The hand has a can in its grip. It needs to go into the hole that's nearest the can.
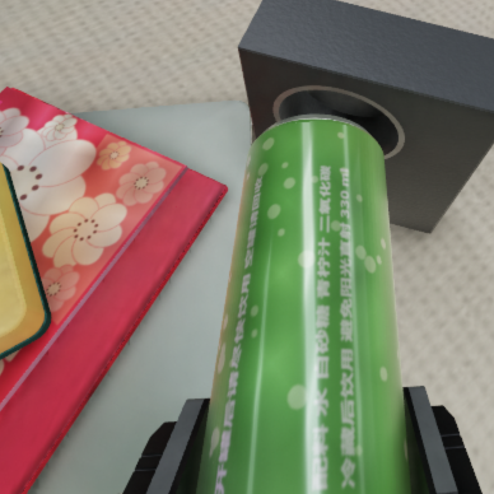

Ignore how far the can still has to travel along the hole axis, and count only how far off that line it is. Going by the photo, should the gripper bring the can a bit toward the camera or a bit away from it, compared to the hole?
A bit away from the camera, 17.6 mm.

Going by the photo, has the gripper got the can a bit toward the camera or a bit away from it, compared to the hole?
A bit toward the camera, 17.6 mm.

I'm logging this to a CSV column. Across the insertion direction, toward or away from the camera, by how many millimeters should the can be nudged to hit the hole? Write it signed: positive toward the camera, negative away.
-17.6

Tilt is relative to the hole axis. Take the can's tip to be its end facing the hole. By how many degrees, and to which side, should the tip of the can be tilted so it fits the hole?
14° to the right

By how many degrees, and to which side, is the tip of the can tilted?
14° to the left

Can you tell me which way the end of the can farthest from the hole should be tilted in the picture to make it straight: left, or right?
Left

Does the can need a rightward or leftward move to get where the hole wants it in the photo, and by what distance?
Rightward, 6.2 mm

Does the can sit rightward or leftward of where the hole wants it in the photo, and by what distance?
Leftward, 6.2 mm

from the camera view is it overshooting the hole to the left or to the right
to the left

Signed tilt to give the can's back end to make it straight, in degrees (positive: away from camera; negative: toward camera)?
+8°
